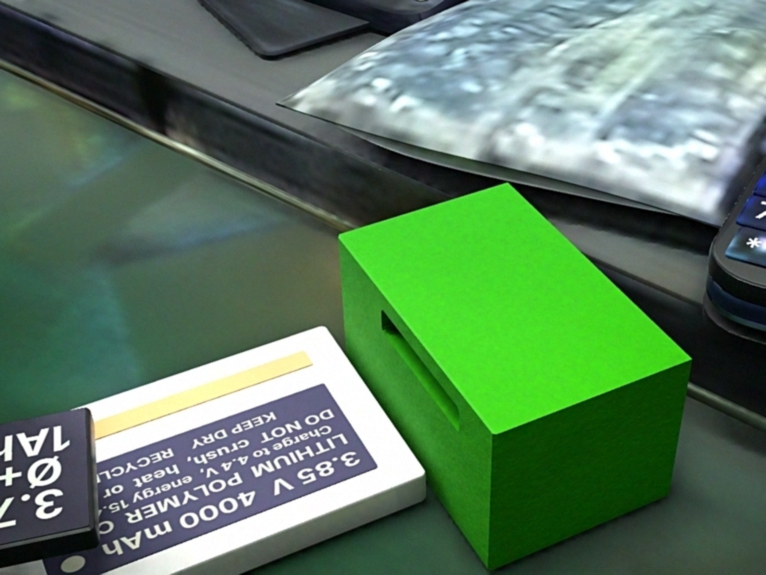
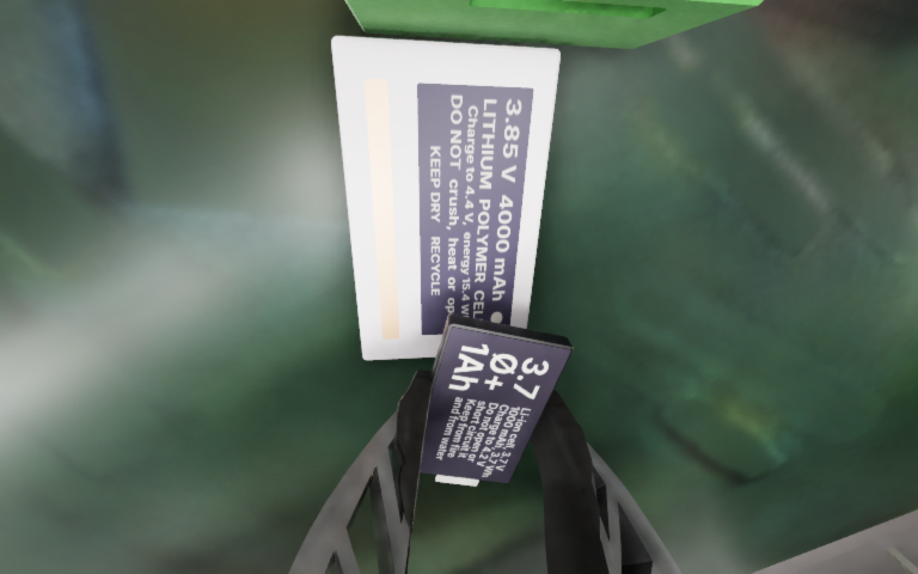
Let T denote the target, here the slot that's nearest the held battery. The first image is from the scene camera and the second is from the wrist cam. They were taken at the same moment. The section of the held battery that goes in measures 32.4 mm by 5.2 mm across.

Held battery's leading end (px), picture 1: x=95, y=472
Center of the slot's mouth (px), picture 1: x=418, y=367
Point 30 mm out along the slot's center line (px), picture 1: x=276, y=417
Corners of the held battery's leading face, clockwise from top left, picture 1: x=89, y=403, x=95, y=423, x=101, y=549, x=94, y=528
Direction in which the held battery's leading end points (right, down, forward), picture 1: [0.97, -0.18, 0.14]
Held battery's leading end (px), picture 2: x=512, y=329
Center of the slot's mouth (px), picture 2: x=567, y=7
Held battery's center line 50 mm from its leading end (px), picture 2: x=459, y=467
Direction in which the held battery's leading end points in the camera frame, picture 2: [0.26, -0.88, -0.40]
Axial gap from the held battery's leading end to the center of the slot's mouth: 64 mm
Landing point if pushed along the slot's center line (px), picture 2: x=547, y=7
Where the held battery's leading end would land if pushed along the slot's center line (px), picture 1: x=411, y=361
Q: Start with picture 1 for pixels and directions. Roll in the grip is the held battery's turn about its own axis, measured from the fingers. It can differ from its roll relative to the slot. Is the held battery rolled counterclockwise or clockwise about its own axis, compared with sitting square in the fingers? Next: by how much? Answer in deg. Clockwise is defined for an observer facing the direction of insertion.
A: 0 degrees
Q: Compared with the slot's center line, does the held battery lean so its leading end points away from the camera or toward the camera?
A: Toward
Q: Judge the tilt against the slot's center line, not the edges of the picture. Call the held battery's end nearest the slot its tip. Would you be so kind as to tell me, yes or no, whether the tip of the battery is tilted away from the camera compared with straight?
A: No
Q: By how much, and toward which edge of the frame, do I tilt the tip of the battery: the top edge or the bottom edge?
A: 8° toward the top edge
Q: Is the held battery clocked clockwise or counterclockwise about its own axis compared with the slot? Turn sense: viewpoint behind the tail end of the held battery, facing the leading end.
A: Counterclockwise
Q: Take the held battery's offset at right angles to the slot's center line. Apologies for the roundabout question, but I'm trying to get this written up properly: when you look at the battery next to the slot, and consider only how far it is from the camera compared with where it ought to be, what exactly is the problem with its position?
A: It's too far from the camera
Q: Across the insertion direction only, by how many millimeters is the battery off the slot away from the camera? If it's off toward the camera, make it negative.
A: +3 mm
